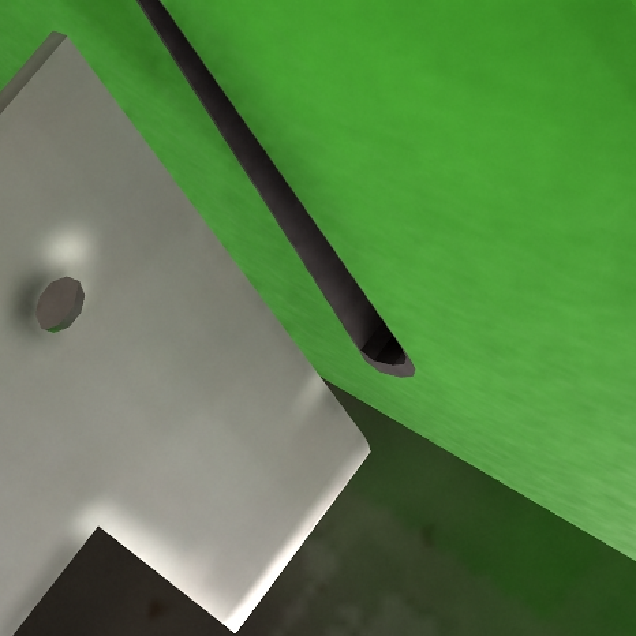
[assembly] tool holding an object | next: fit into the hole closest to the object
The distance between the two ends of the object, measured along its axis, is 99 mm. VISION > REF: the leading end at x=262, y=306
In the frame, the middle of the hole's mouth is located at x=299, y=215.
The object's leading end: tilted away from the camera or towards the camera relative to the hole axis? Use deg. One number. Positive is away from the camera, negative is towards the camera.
1
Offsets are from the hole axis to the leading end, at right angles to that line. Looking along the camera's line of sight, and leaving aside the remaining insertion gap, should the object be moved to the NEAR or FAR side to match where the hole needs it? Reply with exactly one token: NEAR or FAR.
FAR
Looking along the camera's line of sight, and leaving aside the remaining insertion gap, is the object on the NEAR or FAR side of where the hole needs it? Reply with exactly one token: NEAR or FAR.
NEAR
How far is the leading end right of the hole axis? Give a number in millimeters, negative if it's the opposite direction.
1.8
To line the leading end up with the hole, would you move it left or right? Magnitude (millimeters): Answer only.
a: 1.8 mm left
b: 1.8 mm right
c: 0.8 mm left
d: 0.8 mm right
a
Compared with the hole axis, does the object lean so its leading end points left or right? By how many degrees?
Right, 1°
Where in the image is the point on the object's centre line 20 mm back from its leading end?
x=68, y=554
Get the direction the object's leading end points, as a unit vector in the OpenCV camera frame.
[0.62, -0.77, 0.16]
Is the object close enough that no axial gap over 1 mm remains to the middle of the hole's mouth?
No
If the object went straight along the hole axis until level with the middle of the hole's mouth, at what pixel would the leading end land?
x=350, y=191
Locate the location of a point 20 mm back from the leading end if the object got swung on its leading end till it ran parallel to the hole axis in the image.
x=71, y=555
